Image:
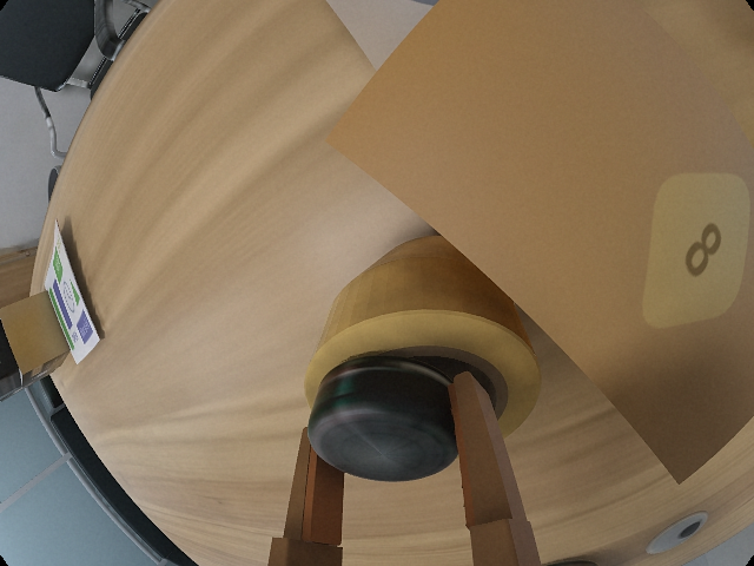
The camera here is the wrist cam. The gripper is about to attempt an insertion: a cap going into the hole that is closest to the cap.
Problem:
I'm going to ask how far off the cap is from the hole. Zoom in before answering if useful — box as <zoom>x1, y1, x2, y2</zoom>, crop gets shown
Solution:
<zoom>190, 196, 560, 566</zoom>
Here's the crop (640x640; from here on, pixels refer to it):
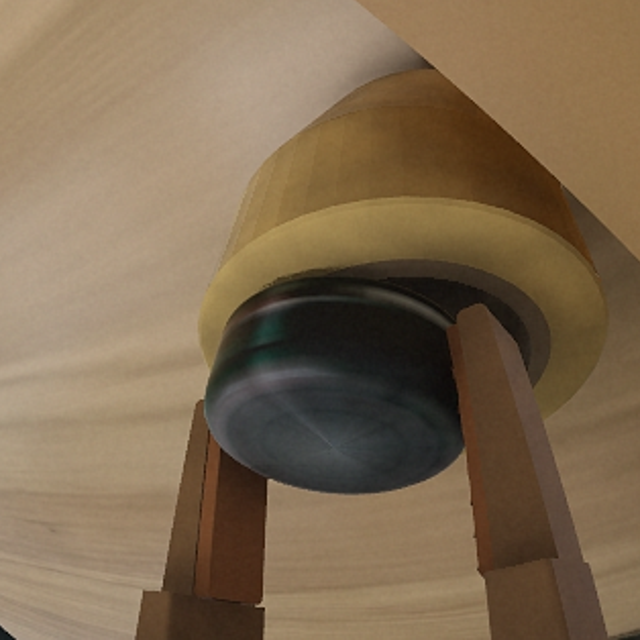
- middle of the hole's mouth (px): [404, 368]
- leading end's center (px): [344, 362]
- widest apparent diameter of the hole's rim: 255 px
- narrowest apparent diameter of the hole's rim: 154 px
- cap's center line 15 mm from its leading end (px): [336, 439]
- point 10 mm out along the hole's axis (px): [404, 416]
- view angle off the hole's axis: 53.0°
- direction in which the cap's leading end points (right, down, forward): [0.11, -0.50, 0.86]
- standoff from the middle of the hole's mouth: 1.7 mm
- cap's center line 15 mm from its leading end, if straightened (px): [337, 439]
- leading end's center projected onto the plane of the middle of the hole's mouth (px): [345, 355]
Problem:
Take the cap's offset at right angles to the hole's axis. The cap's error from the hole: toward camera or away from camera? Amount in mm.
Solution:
Toward camera, 3.3 mm.
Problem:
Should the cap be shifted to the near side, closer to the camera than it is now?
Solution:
No
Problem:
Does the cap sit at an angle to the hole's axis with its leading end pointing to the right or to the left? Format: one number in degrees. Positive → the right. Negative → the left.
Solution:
+0.9
